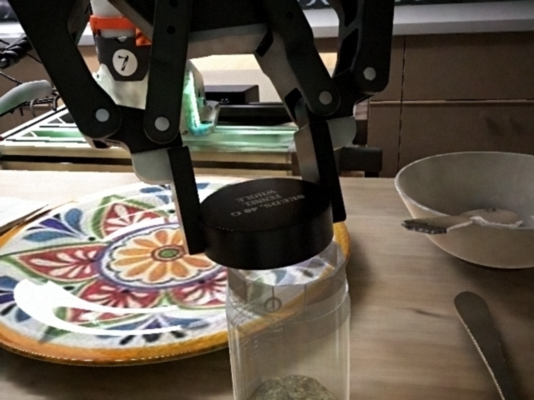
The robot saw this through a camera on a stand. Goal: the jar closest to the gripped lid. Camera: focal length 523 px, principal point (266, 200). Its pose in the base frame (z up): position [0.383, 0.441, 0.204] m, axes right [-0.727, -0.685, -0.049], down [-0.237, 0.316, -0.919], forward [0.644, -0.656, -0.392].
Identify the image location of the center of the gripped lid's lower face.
(267, 236)
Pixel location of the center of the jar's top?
(285, 255)
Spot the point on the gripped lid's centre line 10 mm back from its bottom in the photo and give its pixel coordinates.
(264, 210)
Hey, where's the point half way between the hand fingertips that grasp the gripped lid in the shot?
(264, 242)
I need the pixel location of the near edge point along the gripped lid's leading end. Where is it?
(267, 270)
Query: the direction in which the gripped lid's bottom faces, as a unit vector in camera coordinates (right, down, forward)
[0.10, 0.92, 0.39]
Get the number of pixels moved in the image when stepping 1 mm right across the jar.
2.9
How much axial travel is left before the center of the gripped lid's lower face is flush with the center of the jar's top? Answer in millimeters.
4.6 mm
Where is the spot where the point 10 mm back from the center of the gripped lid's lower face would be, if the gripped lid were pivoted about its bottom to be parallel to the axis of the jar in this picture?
(265, 210)
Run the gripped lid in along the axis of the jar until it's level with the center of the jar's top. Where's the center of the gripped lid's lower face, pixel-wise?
(267, 247)
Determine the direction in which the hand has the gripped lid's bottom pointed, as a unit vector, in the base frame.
[-0.04, -0.03, -1.00]
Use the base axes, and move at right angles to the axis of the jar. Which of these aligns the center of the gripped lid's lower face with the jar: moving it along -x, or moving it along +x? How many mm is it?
8.8 mm -x
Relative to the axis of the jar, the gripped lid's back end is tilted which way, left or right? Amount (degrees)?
3° left
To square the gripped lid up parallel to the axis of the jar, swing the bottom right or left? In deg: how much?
3° left
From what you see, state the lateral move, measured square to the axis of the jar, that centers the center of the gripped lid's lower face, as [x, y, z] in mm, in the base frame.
[-8.8, 0.5, 0.0]
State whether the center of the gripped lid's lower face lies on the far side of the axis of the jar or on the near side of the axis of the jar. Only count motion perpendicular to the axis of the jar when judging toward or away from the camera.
far side
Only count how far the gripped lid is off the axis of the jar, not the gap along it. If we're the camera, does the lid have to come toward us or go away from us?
toward us
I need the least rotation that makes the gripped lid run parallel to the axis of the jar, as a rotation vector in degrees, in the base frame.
[2, -2, 0]
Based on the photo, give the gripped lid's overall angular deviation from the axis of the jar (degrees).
3
